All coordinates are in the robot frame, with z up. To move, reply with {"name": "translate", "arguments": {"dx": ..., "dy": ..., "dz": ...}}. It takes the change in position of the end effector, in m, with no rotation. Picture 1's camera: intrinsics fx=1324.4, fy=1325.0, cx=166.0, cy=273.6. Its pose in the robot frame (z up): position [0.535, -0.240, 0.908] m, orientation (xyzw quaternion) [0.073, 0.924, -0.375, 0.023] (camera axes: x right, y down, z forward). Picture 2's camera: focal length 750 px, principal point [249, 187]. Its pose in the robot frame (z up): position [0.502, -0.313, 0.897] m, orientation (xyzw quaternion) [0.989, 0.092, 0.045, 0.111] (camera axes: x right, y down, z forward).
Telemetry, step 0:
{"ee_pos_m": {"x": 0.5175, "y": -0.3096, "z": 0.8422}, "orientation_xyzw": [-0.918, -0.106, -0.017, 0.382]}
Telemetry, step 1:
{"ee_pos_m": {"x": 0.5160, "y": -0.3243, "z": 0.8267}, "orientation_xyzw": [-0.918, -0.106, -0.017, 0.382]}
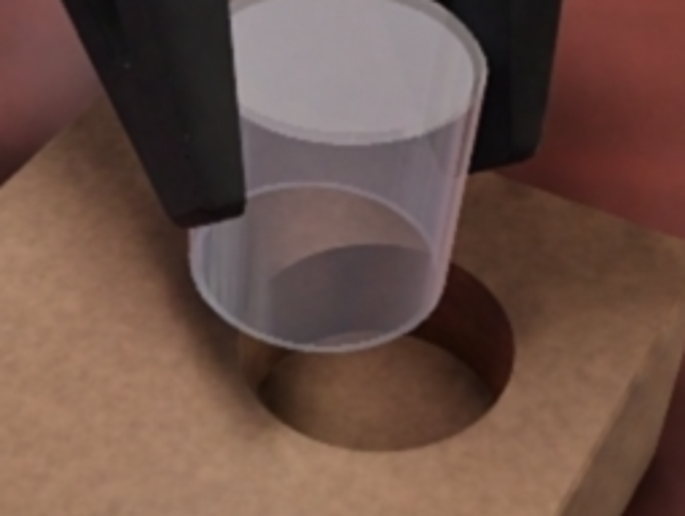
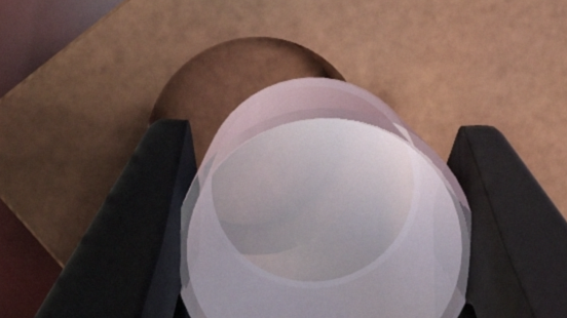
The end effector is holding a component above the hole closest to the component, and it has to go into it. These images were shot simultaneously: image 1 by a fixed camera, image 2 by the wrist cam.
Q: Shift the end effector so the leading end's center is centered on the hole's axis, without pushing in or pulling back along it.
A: {"name": "translate", "arguments": {"dx": -0.0057, "dy": 0.0012, "dz": 0.0000}}

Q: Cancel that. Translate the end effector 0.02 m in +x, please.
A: {"name": "translate", "arguments": {"dx": 0.0200, "dy": 0.0000, "dz": 0.0000}}

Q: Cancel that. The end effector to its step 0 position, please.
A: {"name": "translate", "arguments": {"dx": 0.0015, "dy": 0.0147, "dz": 0.0155}}
